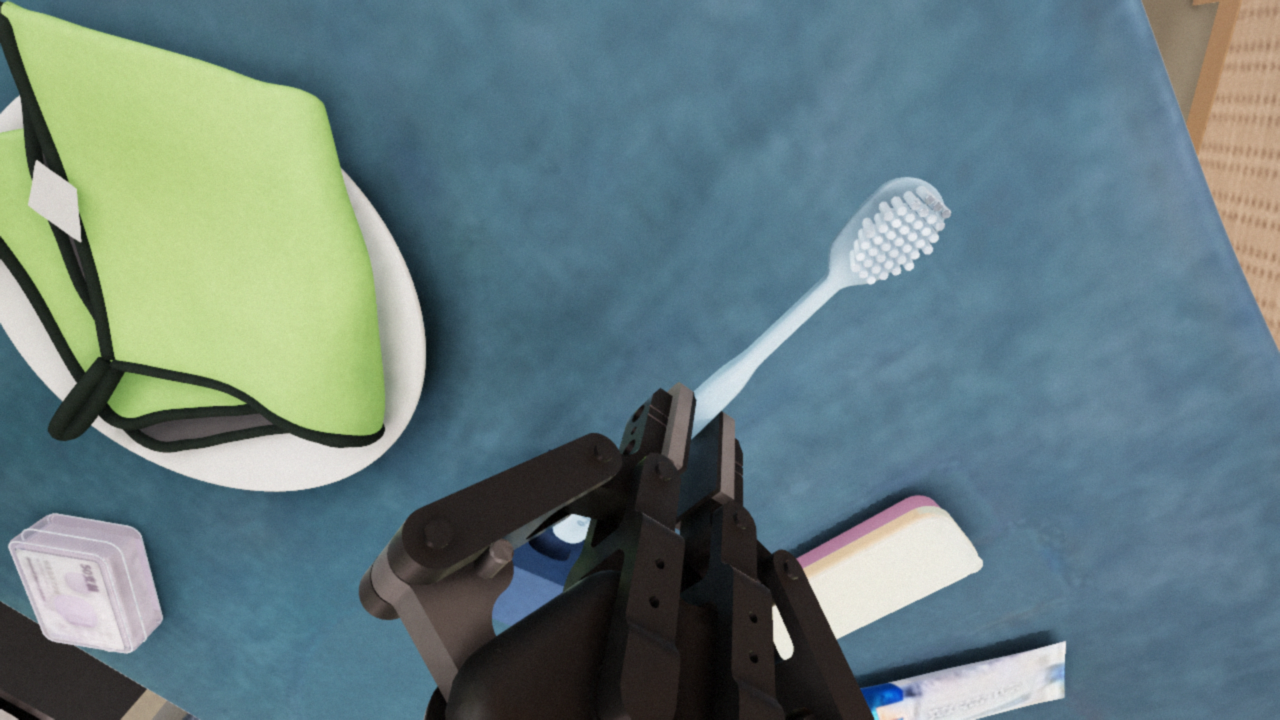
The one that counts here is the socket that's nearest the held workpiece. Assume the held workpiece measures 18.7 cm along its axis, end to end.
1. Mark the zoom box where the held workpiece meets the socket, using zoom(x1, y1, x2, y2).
zoom(500, 490, 620, 610)
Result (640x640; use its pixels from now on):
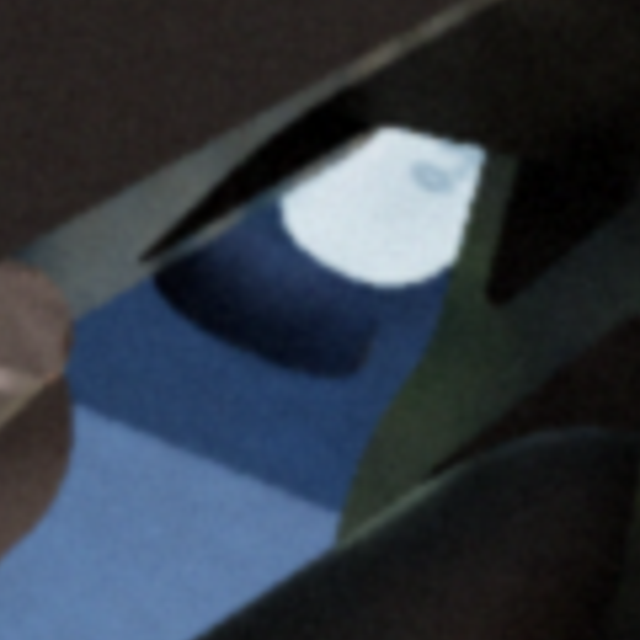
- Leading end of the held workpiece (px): [321, 249]
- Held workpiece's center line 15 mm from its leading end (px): [421, 163]
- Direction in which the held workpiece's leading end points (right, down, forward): [-0.58, 0.61, 0.54]
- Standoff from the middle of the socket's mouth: 13.8 mm
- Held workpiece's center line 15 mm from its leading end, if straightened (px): [393, 116]
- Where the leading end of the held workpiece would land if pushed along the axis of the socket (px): [258, 365]

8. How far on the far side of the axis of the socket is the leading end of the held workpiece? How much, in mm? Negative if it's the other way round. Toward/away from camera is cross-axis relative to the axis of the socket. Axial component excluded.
-6.9

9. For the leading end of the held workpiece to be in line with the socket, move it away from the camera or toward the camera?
Away

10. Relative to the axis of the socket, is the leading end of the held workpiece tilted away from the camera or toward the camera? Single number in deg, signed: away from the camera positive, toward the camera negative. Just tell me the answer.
10

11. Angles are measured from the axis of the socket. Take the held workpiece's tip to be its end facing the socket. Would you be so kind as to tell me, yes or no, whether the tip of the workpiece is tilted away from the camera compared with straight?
Yes

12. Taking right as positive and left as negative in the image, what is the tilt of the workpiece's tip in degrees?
-14°

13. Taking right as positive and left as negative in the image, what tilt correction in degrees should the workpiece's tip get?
14°
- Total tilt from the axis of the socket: 17°
